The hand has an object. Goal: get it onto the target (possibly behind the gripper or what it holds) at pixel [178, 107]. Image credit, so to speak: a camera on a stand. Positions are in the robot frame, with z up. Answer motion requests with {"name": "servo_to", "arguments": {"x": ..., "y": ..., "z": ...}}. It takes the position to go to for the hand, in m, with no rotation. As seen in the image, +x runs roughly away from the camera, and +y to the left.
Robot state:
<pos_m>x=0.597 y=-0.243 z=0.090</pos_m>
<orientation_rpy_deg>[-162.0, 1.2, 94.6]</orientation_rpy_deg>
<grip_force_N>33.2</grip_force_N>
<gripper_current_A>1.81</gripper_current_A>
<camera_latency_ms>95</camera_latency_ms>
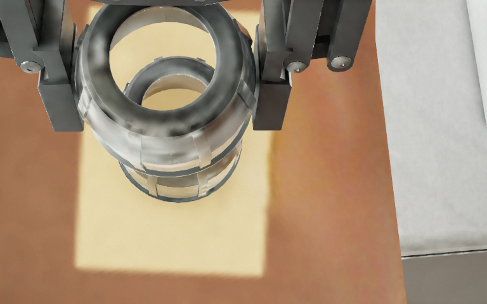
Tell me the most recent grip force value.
33.2 N
